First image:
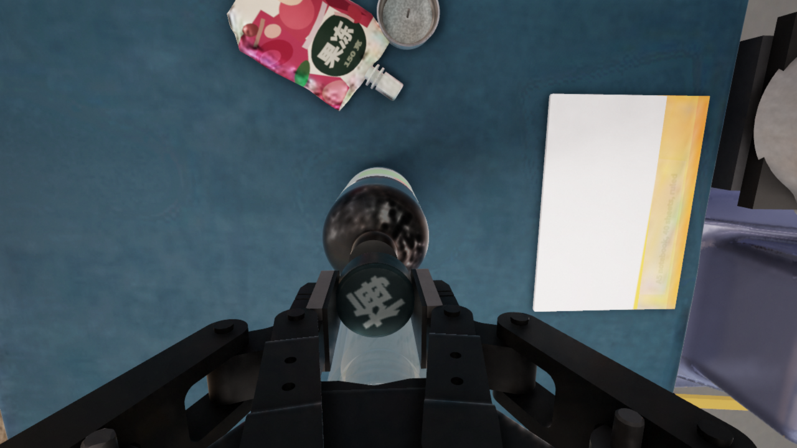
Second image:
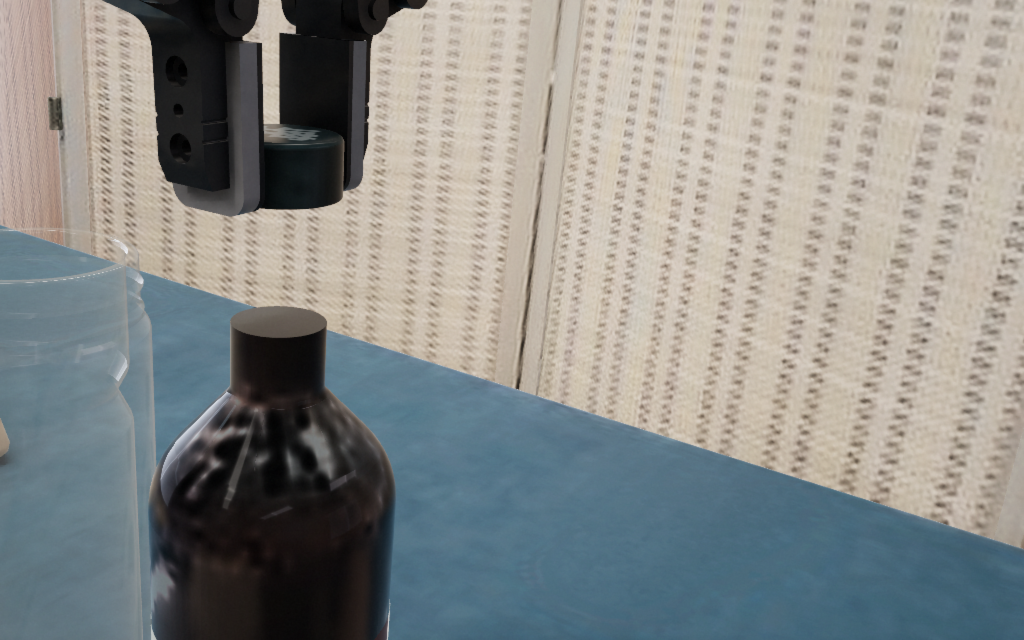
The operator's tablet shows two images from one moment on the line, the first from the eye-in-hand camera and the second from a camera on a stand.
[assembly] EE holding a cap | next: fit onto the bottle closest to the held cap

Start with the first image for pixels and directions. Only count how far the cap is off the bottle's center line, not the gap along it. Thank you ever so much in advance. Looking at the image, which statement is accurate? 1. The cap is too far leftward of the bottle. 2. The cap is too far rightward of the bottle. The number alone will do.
2
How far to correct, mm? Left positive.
1.6 mm
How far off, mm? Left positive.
-1.6 mm
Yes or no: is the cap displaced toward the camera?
Yes
